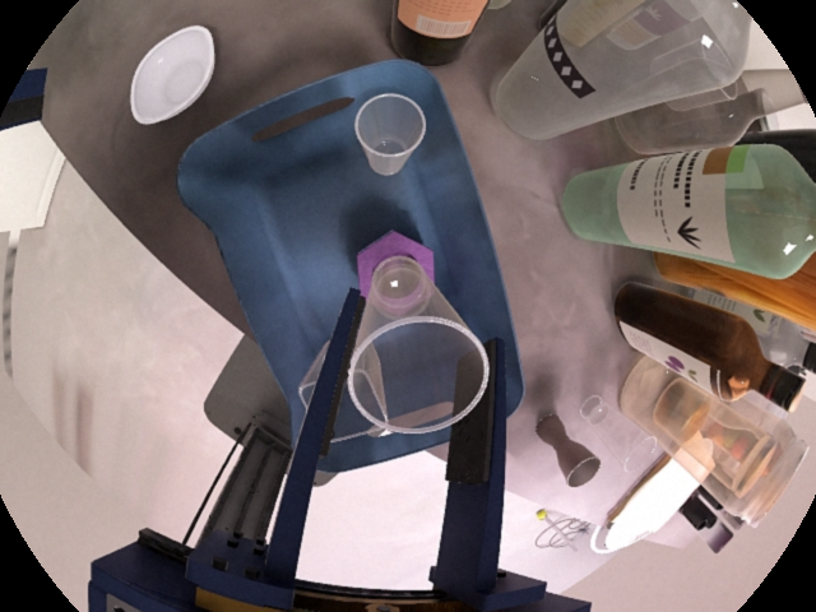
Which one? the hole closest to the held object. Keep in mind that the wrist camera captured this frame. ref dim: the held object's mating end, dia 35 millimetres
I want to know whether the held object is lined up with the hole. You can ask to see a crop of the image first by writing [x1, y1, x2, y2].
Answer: [300, 210, 510, 420]
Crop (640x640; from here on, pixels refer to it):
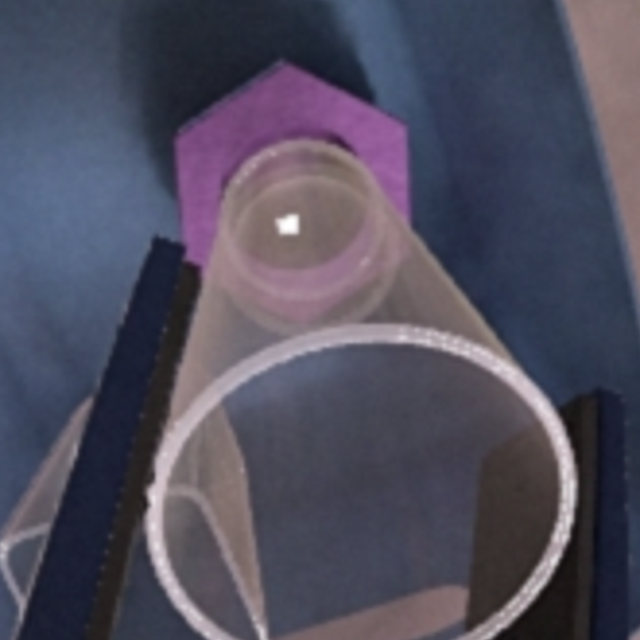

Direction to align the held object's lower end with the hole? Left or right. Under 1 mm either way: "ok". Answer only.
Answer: ok

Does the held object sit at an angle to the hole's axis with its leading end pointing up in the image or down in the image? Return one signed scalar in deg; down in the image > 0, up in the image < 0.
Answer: -7

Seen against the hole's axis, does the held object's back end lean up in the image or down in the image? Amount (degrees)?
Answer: 7 degrees down

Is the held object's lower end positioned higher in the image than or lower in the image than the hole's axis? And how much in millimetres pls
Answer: 0.2 mm higher

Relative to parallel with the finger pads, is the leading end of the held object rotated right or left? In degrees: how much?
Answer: 1 degree right

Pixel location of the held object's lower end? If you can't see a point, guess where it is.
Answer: (302, 220)

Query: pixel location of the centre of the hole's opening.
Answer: (294, 197)

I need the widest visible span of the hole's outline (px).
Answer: 150

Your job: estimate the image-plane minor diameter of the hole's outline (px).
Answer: 147

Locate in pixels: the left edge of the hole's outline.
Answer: (219, 198)

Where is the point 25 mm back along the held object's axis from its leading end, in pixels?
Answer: (311, 262)

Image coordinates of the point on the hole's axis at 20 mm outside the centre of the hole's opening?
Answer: (299, 211)

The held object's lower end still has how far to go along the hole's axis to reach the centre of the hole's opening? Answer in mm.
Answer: Unclear when looking along the axis: about 25 to 48 mm. A side view would settle it.

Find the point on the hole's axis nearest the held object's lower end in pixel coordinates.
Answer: (302, 221)

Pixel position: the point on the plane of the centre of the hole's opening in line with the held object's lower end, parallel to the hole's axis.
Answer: (294, 196)
